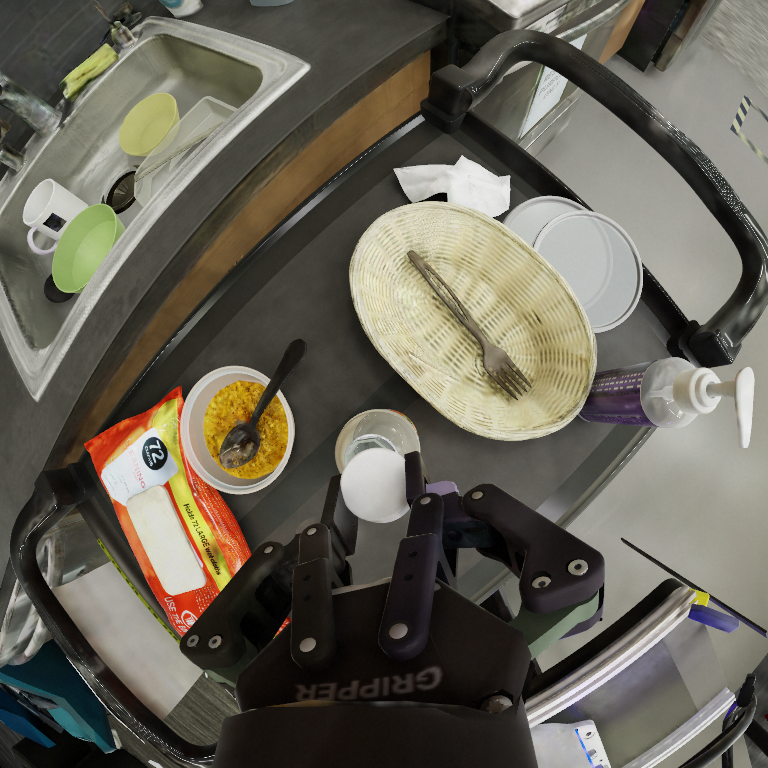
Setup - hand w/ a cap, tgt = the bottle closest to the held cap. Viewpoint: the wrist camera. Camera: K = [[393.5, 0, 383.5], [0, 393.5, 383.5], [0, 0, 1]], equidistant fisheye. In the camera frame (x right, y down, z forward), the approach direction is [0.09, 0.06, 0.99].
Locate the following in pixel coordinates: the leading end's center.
(381, 487)
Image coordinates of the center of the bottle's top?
(368, 462)
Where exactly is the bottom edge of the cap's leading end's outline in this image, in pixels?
(379, 523)
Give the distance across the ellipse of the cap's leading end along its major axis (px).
71 px
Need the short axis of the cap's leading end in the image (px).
69 px
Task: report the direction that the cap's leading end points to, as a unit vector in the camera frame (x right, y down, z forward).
[0.19, 0.38, 0.91]
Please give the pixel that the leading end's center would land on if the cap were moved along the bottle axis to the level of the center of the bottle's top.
(388, 473)
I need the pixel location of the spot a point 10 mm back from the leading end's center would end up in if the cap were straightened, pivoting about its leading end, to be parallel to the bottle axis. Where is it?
(379, 492)
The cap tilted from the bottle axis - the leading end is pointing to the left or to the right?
right
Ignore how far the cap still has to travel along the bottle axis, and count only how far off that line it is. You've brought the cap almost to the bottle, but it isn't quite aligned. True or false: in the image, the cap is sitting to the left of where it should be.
False
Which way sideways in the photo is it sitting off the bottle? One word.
right
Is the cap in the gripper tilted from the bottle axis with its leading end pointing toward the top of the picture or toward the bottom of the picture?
down
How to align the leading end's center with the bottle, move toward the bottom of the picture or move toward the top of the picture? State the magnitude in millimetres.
up, 6.1 mm
